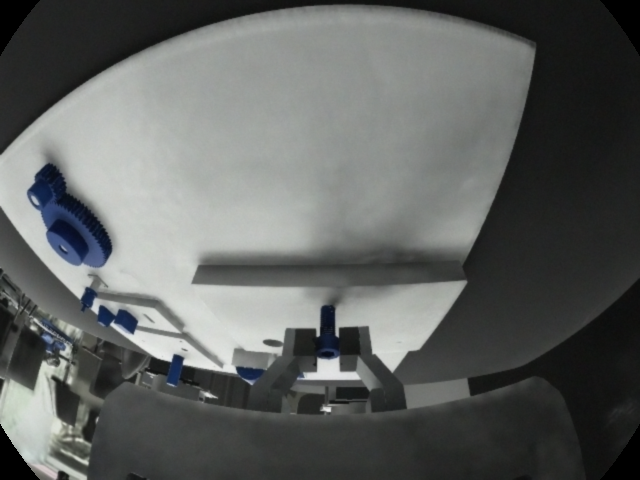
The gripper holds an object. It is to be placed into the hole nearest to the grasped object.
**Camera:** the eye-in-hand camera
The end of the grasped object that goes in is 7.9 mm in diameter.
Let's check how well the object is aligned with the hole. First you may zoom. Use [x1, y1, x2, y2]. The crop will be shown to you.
[280, 270, 380, 370]
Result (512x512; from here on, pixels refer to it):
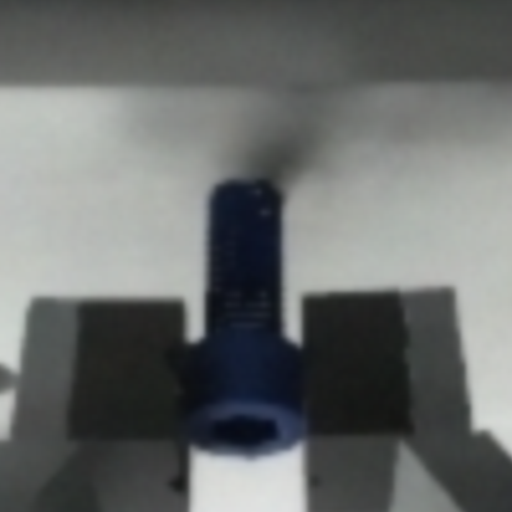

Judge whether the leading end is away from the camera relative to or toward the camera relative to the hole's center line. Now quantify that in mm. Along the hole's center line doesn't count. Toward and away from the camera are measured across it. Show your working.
Leading end at (244, 200), hole at (248, 198)
Gap along the axis ≈ 1.5 mm
Pushed straight in, it lands at (244, 187)
Its miss has a component of 10.9 px toward the camera
Scale that way ≈ 4.38 px/mm
Offset = 10.9 / 4.38 = 2.5 mm
Answer: 2.5 mm toward

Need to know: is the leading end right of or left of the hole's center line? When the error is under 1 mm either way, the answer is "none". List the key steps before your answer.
Leading end at (244, 200), hole at (248, 198)
Gap along the axis ≈ 1.5 mm
Pushed straight in, it lands at (244, 187)
Its miss has a component of 3.8 px left
Scale that way ≈ 9.29 px/mm
Offset = 3.8 / 9.29 = 0.4 mm
Answer: none

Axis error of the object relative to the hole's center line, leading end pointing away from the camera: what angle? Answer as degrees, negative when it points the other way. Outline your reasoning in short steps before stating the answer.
Leading end at (244, 200)
20 mm back along its center line: (244, 361)
If it were straight, that would be at (241, 375)
The difference has a component of 11.2 px toward the camera
At about 3.55 px/mm, that's 11.2 / 3.55 = 3.2 mm
Its tail end leans asin(3.2 / 20) = 9° that way, so its leading end points away from the camera
Answer: +9

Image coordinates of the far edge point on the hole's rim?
(248, 217)

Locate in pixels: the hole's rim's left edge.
(207, 198)

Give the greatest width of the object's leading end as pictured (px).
75

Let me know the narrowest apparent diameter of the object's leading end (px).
45

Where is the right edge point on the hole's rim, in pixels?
(289, 199)

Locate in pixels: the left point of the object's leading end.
(207, 200)

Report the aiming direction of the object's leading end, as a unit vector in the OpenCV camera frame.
[0.02, -0.60, 0.80]

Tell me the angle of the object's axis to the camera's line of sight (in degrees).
53
